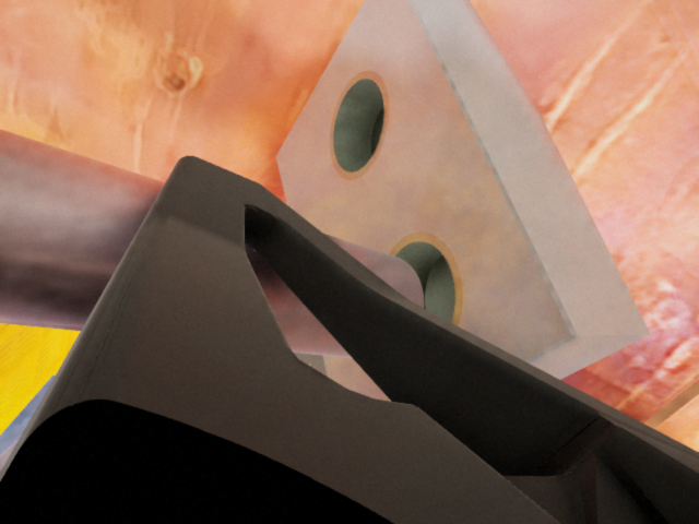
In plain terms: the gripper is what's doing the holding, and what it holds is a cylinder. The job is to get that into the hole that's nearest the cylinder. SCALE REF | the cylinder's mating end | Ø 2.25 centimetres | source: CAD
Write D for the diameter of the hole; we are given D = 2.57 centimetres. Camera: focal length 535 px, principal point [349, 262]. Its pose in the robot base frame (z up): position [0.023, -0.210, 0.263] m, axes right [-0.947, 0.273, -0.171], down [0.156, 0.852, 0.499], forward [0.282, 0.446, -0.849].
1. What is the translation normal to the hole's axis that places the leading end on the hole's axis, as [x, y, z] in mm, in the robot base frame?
[1.5, -1.3, -2.8]
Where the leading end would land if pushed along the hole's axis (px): [422, 308]
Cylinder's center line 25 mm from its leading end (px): [291, 288]
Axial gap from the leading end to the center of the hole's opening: 11.6 mm

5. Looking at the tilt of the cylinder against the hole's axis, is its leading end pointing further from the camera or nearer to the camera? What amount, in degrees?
14° further

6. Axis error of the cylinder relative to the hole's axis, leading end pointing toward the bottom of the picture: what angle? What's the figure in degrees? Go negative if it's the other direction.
7

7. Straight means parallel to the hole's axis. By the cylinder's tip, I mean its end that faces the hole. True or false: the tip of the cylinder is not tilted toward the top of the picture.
True

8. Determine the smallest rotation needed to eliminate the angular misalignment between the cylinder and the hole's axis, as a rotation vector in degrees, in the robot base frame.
[-3, 9, 12]
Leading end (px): [380, 307]

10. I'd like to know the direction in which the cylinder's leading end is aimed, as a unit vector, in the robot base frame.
[-0.42, 0.67, -0.62]

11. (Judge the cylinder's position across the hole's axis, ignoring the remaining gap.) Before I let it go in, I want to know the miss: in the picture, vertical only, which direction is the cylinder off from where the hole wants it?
Down

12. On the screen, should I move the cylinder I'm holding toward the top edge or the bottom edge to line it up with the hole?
top

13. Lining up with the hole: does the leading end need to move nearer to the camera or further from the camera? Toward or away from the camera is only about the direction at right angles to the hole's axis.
Further
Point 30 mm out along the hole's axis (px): [298, 293]
